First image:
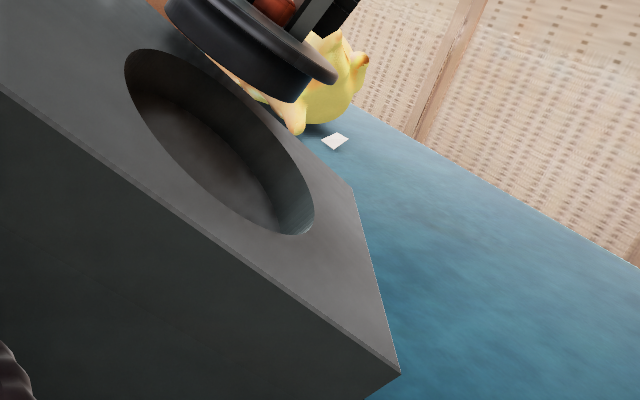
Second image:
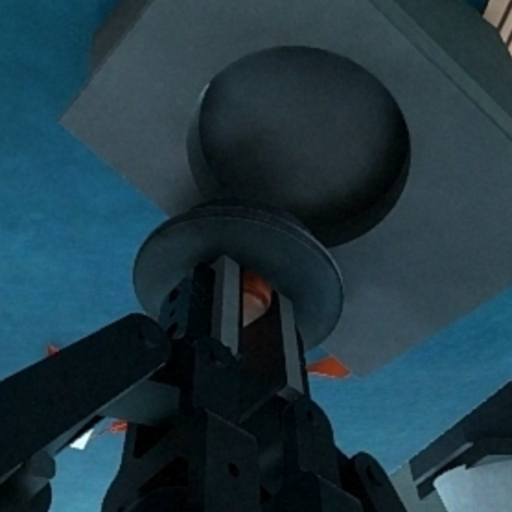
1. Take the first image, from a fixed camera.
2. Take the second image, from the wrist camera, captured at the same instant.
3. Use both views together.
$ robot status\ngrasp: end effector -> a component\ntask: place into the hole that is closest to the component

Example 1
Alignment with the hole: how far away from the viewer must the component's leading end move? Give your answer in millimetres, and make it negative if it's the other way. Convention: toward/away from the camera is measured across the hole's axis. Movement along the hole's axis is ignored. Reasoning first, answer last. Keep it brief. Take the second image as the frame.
The second image: leading end at (242, 259), hole at (294, 156)
The first image: leading end at (233, 55), hole at (231, 139)
Let g be the gap along the axis, d the offset away from the second image's camera, and s the offset to the right in the second image
s ≈ -5.1 mm
In the second image it looks 35.2 mm out along the axis: 0.44 g + 0.9 d + 0.03 s = 35.2
In the first image it looks 19.6 mm out along the axis: 0.93 g + 0.28 d - 0.23 s = 19.6
Solving: g = 9.4 mm, d = 34.7 mm
Answer: -34.7
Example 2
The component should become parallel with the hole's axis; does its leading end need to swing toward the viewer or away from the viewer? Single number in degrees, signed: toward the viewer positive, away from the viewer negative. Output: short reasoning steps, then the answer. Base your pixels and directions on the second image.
If it were straight, the component would be seen about 36° from end-on
It's seen about 44° from end-on
Its back end leans 44 - 36 = 8° away from the viewer, so its leading end points toward the viewer
Answer: -8
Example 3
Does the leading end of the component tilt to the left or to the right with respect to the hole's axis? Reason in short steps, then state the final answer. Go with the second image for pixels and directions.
Leading end at (242, 259)
10 mm back along its center line: (238, 282)
If it were straight, that would be at (236, 278)
The difference has a component of 3.0 px to the right
At about 3.37 px/mm, that's 3.0 / 3.37 = 0.9 mm
Its back end leans asin(0.9 / 10) = 5° that way, so its leading end points to the left
Answer: left
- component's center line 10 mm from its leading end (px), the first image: (250, 29)
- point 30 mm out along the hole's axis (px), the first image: (308, 62)
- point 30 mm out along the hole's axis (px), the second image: (279, 205)
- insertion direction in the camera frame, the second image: [0.22, -0.46, 0.86]
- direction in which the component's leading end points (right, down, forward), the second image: [0.17, -0.59, 0.79]
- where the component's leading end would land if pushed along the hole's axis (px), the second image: (248, 243)
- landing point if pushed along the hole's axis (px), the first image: (214, 76)
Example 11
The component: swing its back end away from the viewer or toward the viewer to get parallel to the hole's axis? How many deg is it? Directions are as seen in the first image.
3° toward
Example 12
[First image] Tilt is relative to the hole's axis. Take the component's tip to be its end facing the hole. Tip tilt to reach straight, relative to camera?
3° away from the camera.
